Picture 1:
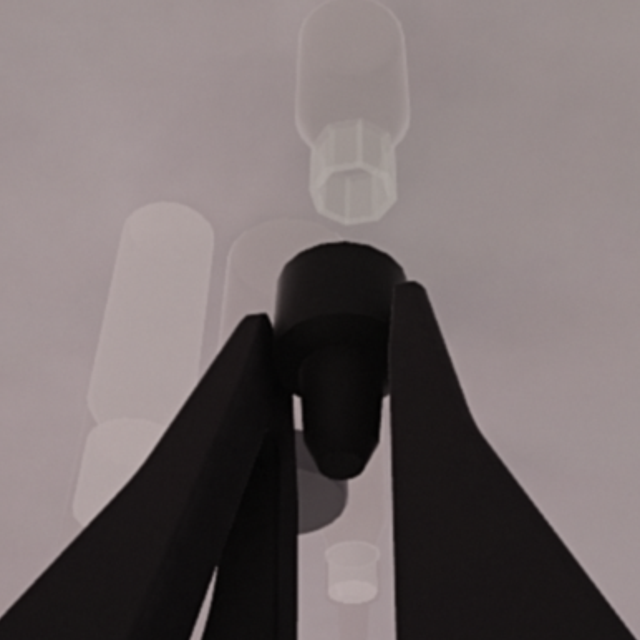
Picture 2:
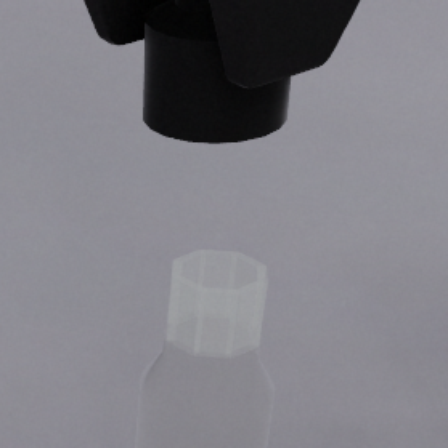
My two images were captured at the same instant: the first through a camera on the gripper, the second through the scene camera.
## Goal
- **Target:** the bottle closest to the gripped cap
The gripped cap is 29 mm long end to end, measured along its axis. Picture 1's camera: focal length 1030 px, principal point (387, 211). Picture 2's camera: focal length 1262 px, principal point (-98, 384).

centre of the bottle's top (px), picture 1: (352, 194)
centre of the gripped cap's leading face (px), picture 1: (342, 289)
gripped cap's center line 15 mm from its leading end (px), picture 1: (340, 373)
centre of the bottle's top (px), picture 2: (220, 270)
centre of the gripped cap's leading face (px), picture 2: (213, 116)
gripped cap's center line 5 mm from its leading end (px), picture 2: (216, 79)
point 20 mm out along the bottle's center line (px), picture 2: (234, 138)
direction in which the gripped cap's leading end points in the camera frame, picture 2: [0.08, 0.82, 0.56]
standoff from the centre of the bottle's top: 24.4 mm
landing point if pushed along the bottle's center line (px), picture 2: (197, 282)
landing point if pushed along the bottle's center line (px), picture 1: (342, 172)
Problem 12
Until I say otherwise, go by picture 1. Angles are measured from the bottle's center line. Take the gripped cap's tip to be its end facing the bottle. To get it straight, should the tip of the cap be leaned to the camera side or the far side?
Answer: Lean it 3° to the camera side.
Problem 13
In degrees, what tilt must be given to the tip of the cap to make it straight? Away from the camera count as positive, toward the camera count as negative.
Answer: -3°
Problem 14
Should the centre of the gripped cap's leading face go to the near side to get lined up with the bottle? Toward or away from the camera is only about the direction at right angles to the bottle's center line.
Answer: no
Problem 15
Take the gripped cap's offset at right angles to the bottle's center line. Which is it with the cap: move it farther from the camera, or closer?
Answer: Move it farther from the camera, 4.8 mm.
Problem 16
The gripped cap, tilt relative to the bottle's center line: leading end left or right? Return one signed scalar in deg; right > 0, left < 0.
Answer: +1
